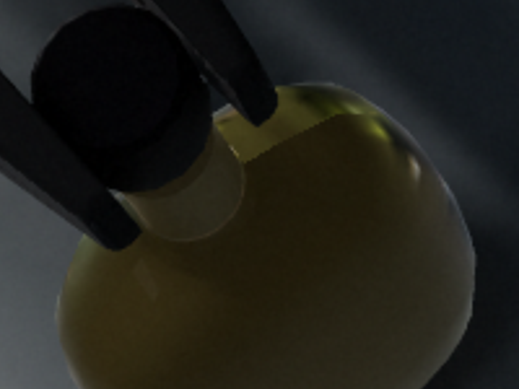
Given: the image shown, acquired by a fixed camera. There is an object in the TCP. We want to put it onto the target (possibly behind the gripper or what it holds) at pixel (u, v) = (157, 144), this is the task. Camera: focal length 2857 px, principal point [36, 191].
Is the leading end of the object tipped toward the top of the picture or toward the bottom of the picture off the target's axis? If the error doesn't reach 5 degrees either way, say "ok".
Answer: up

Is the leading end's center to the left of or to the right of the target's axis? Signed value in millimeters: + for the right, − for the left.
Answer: -0.2

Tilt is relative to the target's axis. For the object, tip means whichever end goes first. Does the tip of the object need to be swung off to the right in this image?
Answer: Yes.

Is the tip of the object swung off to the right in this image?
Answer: No.
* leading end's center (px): [135, 118]
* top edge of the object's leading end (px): [132, 42]
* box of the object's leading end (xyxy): [59, 42, 213, 194]
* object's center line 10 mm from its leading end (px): [116, 90]
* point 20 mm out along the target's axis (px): [97, 63]
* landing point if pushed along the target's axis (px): [155, 144]
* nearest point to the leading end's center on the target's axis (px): [137, 117]
